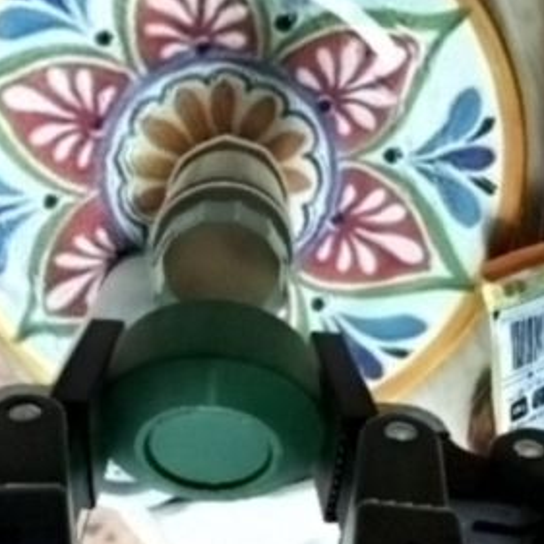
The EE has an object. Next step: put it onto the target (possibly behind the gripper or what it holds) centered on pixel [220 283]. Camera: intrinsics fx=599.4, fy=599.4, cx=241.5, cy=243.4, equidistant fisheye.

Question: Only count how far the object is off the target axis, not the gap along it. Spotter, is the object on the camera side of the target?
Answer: No
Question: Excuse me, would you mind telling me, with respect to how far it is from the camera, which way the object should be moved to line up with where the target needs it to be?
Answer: Nearer the camera
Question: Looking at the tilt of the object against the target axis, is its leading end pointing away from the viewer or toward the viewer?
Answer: toward
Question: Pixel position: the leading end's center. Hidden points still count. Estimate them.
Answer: (213,379)
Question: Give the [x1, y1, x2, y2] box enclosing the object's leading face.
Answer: [111, 298, 317, 443]
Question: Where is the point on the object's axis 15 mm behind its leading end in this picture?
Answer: (209,439)
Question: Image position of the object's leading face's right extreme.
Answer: (316,385)
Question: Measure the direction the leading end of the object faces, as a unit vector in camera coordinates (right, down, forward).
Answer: [0.02, -0.53, 0.85]
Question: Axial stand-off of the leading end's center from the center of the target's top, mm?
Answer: 35.5 mm
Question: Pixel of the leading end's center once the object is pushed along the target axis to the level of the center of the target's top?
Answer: (219,302)
